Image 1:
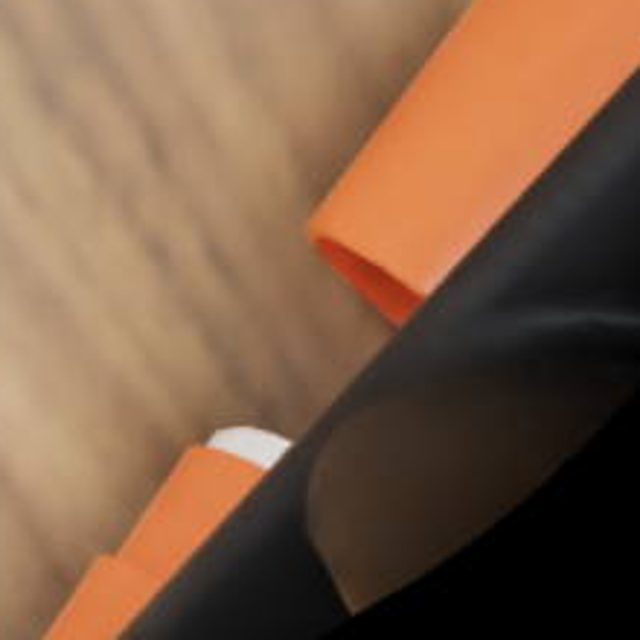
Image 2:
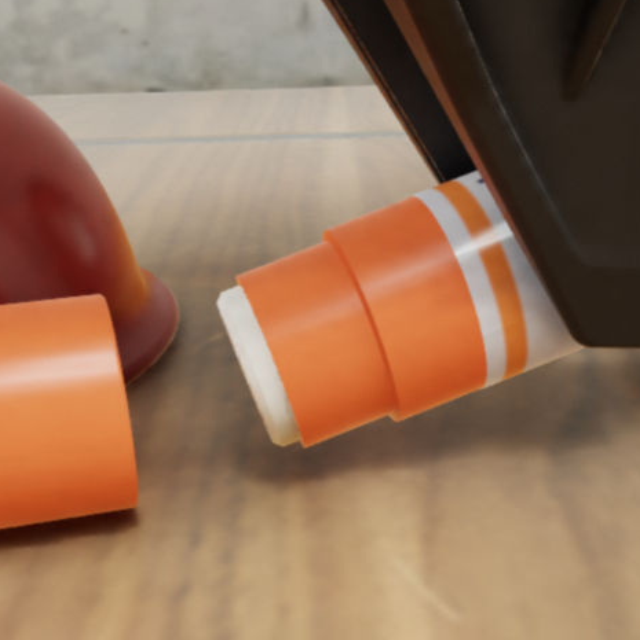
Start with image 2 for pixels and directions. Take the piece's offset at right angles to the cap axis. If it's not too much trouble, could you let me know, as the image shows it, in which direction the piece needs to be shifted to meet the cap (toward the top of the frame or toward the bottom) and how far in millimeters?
Toward the bottom of the frame, 1.4 mm
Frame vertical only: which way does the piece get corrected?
Toward the bottom
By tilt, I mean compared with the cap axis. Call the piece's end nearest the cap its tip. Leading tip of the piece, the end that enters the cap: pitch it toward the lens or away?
Toward the lens
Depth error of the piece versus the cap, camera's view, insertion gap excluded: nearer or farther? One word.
farther
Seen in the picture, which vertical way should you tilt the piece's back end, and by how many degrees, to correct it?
Down, 13.8°
